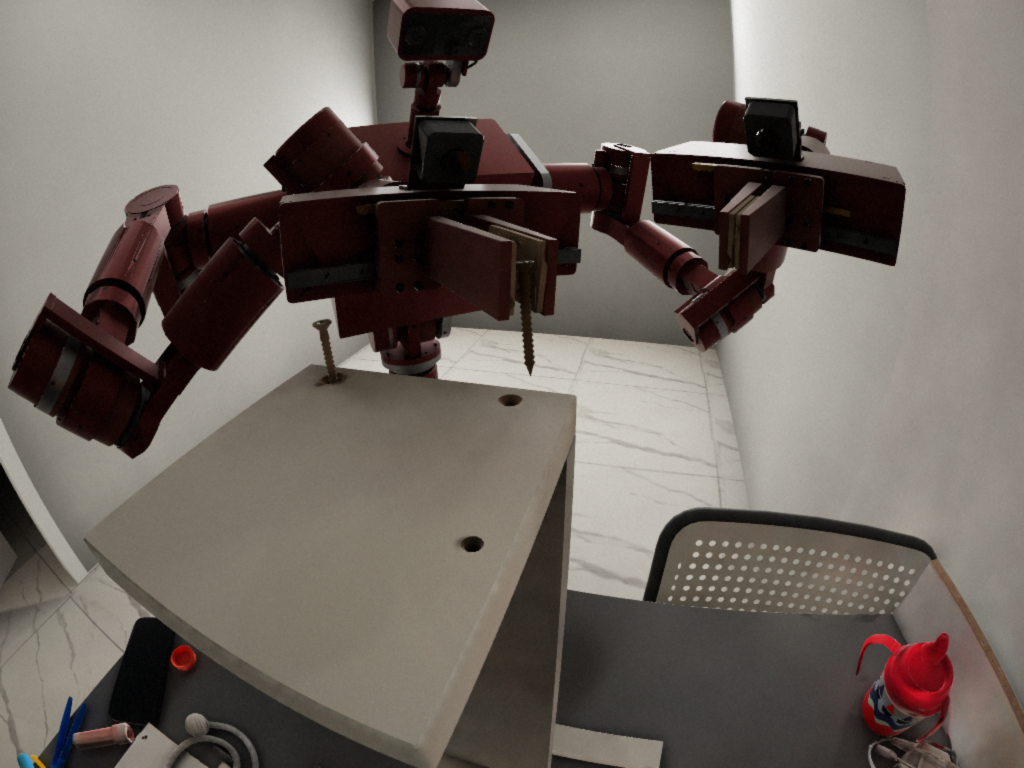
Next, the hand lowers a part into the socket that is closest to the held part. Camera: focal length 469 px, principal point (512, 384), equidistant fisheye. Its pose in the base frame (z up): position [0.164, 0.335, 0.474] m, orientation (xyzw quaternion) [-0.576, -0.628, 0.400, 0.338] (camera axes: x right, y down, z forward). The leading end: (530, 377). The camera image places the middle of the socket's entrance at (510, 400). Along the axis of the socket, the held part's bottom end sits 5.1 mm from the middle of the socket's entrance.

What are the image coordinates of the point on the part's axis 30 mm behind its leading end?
(523, 283)

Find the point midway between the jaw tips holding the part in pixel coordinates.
(527, 279)

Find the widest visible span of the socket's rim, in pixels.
21 px

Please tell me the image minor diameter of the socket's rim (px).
10 px

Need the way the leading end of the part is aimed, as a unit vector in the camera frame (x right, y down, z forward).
[0.08, 0.93, 0.35]

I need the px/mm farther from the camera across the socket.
1.5

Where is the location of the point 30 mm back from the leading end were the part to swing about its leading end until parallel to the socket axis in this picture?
(528, 285)

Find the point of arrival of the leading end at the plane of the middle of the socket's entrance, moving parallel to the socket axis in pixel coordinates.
(530, 391)

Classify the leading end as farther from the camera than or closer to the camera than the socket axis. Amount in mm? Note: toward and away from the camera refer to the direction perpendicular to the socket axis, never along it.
Farther, 5.6 mm

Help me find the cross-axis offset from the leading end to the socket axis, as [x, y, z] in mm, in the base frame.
[6.2, -6.0, 0.0]

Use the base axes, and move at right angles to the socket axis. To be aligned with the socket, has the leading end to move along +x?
Yes

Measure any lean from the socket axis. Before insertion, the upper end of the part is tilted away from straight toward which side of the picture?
Left

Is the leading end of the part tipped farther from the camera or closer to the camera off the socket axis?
Closer

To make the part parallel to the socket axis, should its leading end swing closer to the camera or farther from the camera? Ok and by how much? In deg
Farther, 6°

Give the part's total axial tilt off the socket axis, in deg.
7°
